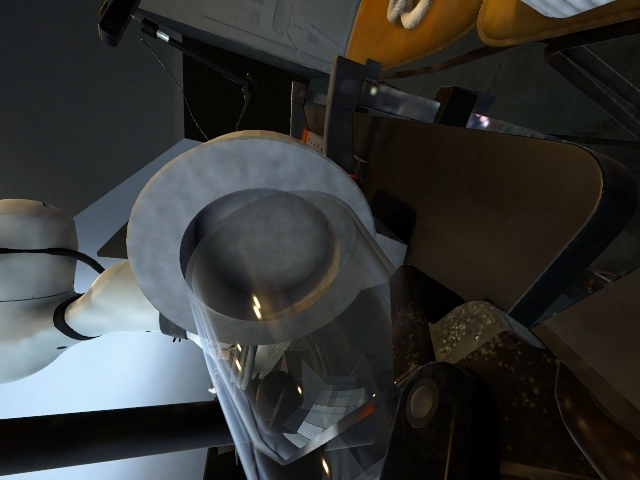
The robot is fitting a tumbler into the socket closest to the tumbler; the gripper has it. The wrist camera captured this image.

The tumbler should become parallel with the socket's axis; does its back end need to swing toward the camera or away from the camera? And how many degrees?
toward, 17°
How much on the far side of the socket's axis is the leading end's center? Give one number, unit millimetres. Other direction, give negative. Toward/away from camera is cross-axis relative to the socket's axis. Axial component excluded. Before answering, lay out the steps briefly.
Leading end at (285, 267), socket at (265, 264)
Gap along the axis ≈ 16.4 mm
Pushed straight in, it lands at (282, 249)
Its miss has a component of 13.9 px toward the camera
Scale that way ≈ 1.7 px/mm
Offset = 13.9 / 1.7 = 8.2 mm
So: -8.2
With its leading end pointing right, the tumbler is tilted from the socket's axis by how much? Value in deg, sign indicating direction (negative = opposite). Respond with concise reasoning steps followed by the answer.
Leading end at (285, 267)
50 mm back along its center line: (342, 382)
If it were straight, that would be at (299, 375)
The difference has a component of 48.2 px right
At about 3.5 px/mm, that's 48.2 / 3.5 = 13.8 mm
Its back end leans asin(13.8 / 50) = 16° that way, so its leading end points left
So: -16
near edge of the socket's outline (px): (259, 188)
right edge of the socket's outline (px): (339, 258)
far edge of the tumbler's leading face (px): (280, 314)
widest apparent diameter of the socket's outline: 160 px
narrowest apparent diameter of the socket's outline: 133 px
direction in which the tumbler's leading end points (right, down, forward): [-0.45, -0.64, 0.62]
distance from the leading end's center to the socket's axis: 12.1 mm
